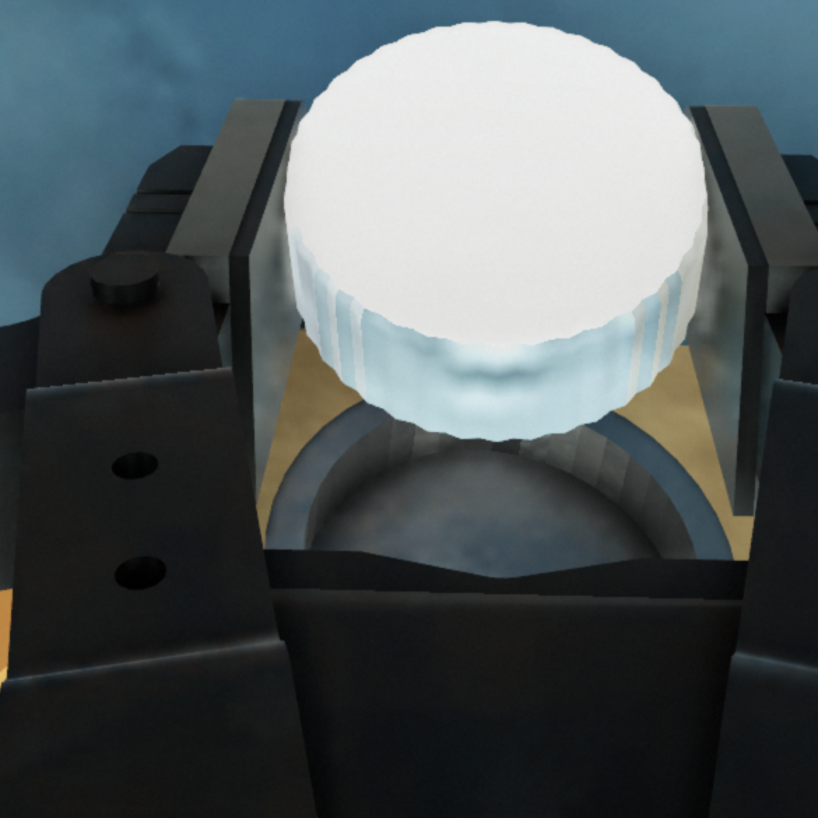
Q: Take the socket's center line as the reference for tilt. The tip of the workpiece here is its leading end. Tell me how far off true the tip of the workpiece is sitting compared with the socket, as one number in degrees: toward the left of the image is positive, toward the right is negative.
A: -4.9°

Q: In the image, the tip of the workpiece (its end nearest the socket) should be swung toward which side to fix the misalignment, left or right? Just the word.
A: left

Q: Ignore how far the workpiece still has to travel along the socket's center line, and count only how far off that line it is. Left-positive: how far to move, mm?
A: -6.2 mm

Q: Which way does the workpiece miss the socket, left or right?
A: left

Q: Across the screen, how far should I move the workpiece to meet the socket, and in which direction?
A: 6.2 mm to the right

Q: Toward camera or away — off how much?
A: 2.5 mm away from the camera.

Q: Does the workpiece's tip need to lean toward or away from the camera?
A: It needs to lean toward the camera.

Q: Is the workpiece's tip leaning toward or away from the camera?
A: It's leaning away from the camera.

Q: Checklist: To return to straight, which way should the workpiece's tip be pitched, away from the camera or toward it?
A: The tip should be pitched 11.8° toward the camera.
